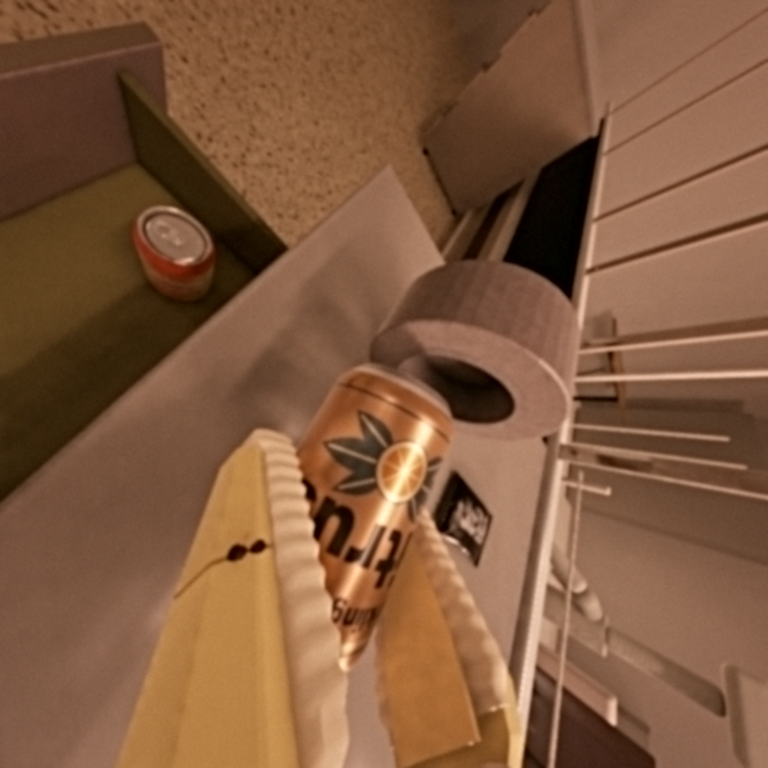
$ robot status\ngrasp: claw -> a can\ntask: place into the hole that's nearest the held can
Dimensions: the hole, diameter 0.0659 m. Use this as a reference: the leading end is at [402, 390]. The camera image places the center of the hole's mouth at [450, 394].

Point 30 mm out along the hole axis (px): [431, 440]
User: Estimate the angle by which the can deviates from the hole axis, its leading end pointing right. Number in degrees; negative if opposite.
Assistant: 0.5
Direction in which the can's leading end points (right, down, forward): [0.46, -0.85, 0.27]
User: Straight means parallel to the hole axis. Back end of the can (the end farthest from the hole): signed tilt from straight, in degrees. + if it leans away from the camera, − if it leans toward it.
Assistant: 8.8°
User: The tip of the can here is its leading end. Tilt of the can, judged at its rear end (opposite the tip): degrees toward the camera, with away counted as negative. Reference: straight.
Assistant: -8.8°
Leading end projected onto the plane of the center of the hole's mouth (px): [413, 370]
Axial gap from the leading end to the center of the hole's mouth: 14.1 mm
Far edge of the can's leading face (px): [401, 402]
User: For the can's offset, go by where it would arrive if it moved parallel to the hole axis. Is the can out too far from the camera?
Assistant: No
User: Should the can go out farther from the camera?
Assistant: Yes
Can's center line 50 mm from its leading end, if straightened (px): [356, 479]
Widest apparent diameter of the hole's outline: 122 px
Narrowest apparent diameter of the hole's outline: 59 px
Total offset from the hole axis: 25.5 mm
